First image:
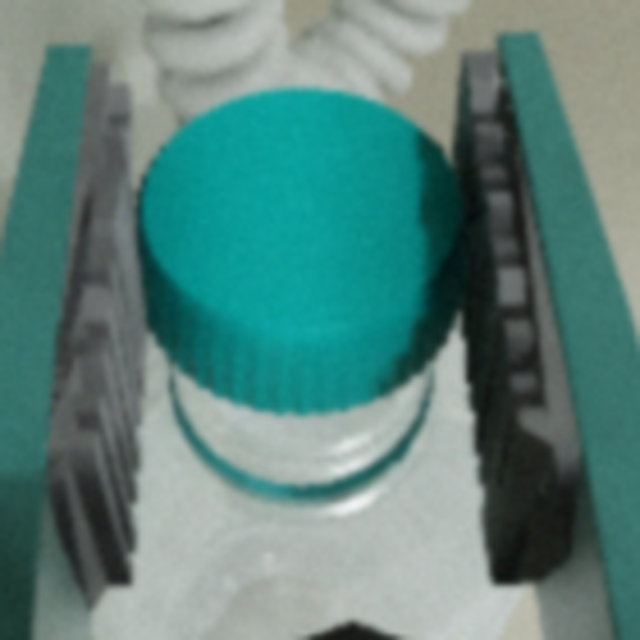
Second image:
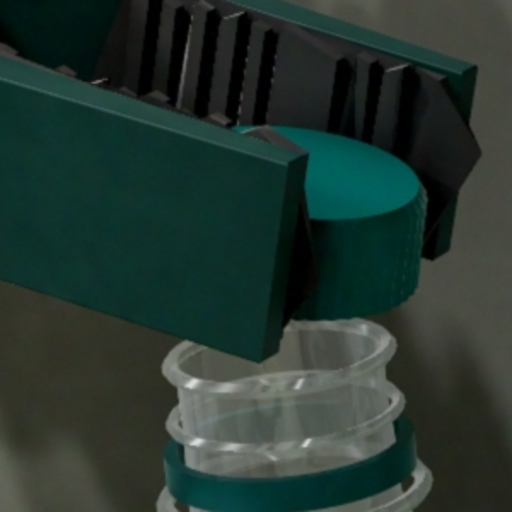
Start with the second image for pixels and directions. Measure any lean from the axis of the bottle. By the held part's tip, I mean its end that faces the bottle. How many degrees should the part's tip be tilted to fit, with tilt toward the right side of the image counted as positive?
12.2°
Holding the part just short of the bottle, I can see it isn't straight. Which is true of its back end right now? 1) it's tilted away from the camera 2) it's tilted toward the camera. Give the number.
2
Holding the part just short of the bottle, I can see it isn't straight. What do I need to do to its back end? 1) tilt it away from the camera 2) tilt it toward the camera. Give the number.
1
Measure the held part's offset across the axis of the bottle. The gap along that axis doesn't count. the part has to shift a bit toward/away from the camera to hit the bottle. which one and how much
away, 0.9 mm
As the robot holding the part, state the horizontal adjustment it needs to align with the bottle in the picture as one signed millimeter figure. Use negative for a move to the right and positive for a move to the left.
+1.6 mm
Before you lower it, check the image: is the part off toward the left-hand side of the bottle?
No
